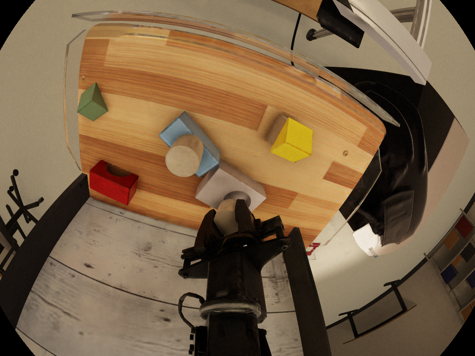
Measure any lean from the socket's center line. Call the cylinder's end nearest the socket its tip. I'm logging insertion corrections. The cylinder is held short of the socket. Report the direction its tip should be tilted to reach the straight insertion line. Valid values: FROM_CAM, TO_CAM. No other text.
TO_CAM
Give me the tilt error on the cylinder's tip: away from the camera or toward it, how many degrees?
Away from the camera, 17°
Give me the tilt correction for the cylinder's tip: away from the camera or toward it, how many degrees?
Toward the camera, 17°
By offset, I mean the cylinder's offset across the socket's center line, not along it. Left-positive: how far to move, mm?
-6.9 mm
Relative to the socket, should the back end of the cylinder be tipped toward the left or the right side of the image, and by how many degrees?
Toward the right side, 6 degrees
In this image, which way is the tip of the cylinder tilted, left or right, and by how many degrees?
Right, 6 degrees
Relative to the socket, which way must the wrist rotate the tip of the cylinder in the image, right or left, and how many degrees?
Left, 6 degrees
